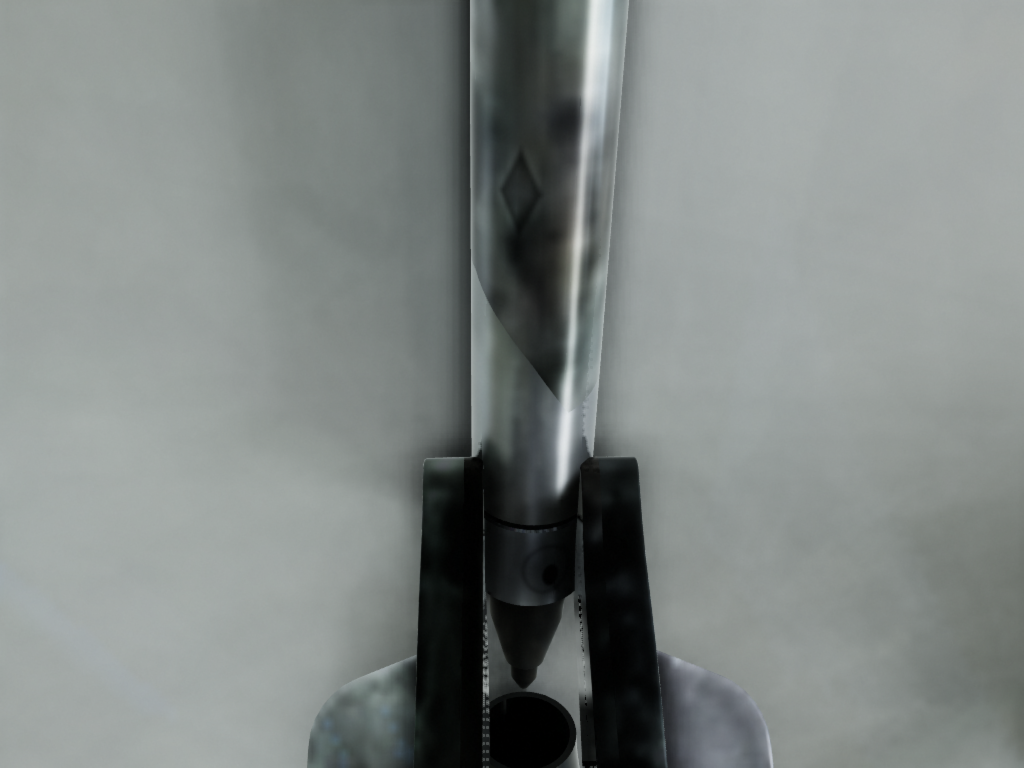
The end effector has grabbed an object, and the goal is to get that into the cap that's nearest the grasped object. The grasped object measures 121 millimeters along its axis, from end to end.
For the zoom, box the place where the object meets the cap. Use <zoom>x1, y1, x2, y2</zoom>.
<zoom>380, 458, 690, 768</zoom>
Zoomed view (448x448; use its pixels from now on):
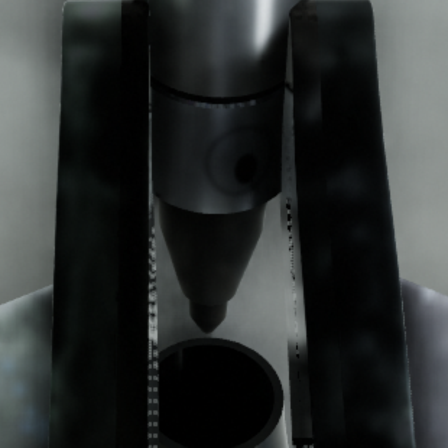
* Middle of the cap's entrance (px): (209, 395)
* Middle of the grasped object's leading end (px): (207, 329)
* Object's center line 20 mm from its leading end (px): (212, 185)
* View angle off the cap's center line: 40 degrees
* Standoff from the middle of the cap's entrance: 7.0 mm
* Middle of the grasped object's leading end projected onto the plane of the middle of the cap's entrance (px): (206, 376)
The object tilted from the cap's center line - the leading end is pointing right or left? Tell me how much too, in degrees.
1 degree left
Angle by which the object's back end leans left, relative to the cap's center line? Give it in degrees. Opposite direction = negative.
-1
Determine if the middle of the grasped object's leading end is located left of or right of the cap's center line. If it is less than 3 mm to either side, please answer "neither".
neither
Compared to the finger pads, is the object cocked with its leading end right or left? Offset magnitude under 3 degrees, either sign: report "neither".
neither
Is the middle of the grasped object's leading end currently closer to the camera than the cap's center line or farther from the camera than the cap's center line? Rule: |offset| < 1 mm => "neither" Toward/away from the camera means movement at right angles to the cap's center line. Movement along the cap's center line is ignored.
Farther
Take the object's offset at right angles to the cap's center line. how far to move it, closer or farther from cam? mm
closer, 2.5 mm
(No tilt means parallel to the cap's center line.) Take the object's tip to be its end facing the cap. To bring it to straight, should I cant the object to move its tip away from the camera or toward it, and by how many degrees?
Tip toward the camera, 2°
